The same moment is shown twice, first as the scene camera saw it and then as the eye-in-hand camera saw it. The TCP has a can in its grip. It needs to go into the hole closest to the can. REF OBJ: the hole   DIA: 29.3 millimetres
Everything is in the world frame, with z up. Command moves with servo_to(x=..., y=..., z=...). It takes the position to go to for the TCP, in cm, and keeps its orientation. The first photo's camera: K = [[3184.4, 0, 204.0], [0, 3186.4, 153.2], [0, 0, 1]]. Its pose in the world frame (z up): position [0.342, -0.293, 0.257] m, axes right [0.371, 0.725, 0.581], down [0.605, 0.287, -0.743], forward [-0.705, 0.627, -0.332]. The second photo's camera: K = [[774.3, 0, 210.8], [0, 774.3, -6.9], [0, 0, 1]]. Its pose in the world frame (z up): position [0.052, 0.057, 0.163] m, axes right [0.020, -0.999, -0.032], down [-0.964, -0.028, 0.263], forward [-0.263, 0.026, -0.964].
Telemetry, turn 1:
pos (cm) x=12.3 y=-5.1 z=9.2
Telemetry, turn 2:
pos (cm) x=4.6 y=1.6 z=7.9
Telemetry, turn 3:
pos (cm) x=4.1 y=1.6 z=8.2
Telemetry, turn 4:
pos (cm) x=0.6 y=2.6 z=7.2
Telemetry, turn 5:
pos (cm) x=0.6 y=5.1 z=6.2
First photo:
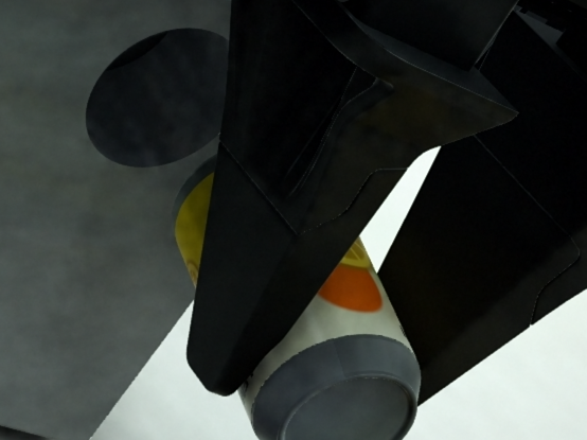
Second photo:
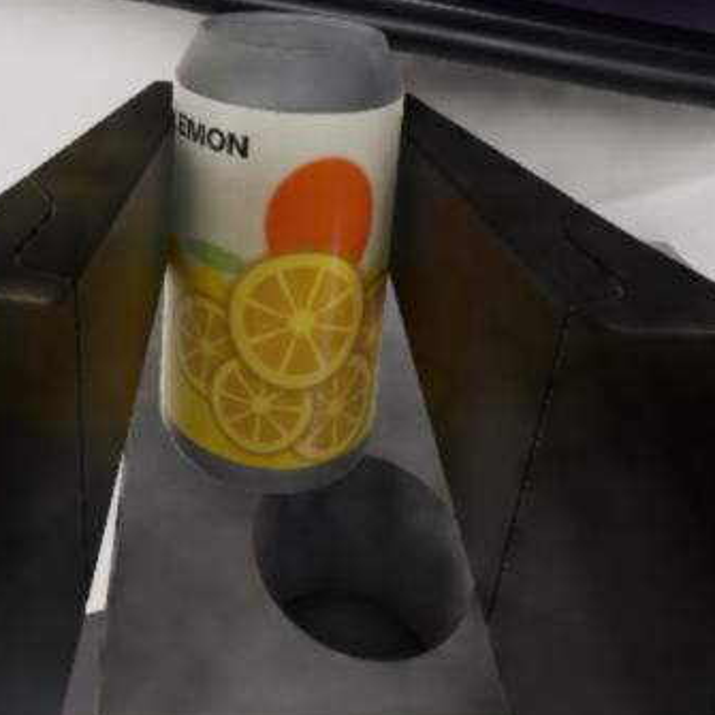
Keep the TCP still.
servo_to(x=0.6, y=5.1, z=6.2)
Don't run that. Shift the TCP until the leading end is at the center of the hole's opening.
servo_to(x=-1.1, y=3.8, z=6.5)
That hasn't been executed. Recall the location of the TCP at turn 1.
x=12.3 y=-5.1 z=9.2
